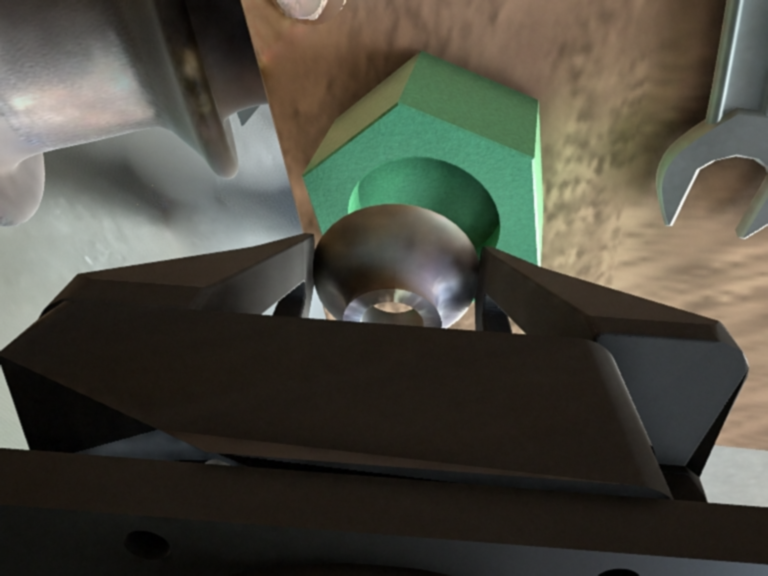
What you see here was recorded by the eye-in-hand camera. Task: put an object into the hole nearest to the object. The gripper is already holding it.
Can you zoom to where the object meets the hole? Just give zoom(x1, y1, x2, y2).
zoom(290, 0, 630, 340)
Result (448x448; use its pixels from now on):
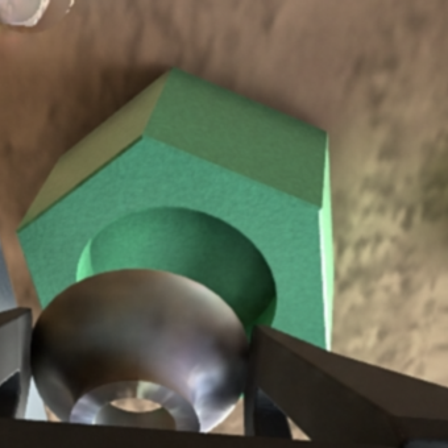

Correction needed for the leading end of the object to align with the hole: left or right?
right

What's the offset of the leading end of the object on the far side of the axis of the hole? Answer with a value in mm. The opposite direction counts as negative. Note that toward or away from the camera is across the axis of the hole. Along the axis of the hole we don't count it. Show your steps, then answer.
Leading end at (139, 351), hole at (174, 296)
Gap along the axis ≈ 23.7 mm
Pushed straight in, it lands at (161, 283)
Its miss has a component of 9.2 px towards the camera
Scale that way ≈ 3.66 px/mm
Offset = 9.2 / 3.66 = 2.5 mm
Answer: -2.5

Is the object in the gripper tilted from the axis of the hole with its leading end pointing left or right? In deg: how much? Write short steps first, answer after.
Leading end at (139, 351)
10 mm back along its center line: (137, 387)
If it were straight, that would be at (128, 385)
The difference has a component of 8.4 px right
At about 5.32 px/mm, that's 8.4 / 5.32 = 1.6 mm
Its rear end leans asin(1.6 / 10) = 9° that way, so its leading end points left
Answer: left, 9°

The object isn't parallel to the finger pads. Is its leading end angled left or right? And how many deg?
0°

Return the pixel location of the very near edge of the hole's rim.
(200, 211)

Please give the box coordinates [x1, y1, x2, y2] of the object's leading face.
[33, 263, 247, 424]

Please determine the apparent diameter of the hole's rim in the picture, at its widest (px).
203 px

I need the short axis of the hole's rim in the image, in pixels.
163 px

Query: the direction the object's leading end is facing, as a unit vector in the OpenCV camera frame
[0.06, -0.69, 0.72]

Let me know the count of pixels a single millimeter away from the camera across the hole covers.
3.6

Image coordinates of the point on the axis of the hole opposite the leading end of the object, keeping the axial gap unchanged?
(154, 366)

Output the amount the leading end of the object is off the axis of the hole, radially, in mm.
4.4 mm
